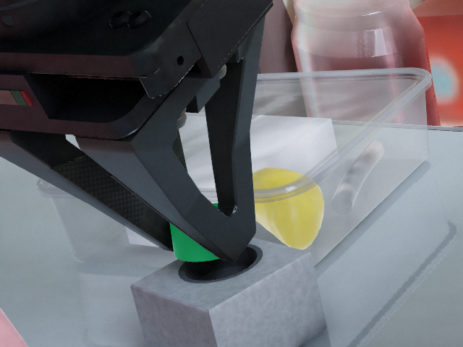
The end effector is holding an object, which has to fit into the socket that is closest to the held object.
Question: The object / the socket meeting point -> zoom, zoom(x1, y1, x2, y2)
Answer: zoom(140, 190, 290, 340)
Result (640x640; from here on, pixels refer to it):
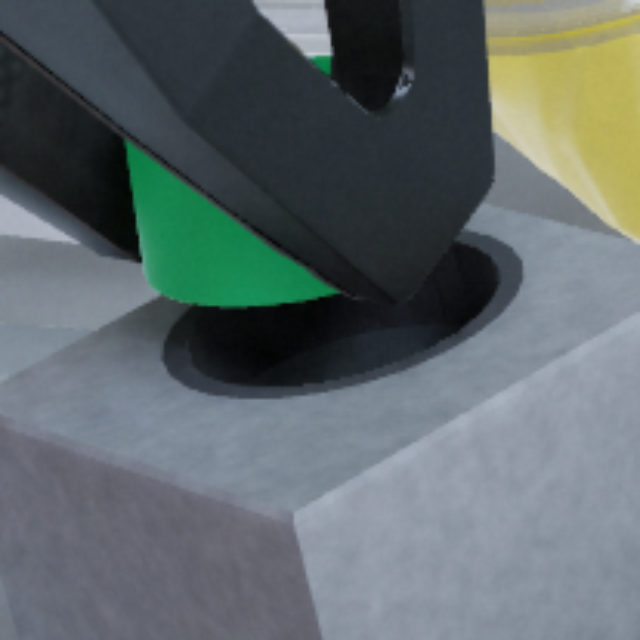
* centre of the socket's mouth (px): (342, 310)
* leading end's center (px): (289, 256)
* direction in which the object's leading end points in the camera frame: [0.12, 0.96, 0.27]
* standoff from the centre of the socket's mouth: 3.7 mm
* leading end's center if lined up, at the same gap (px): (331, 265)
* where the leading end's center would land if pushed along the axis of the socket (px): (300, 301)
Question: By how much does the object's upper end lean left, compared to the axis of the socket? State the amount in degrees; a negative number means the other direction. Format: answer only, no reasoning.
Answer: -6
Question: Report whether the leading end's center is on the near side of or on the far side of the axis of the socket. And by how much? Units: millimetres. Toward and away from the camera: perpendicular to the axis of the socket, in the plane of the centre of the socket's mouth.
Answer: far side, 3.6 mm
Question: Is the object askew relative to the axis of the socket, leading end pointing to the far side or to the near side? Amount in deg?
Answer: near side, 4 deg
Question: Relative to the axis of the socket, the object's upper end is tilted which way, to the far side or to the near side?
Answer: far side
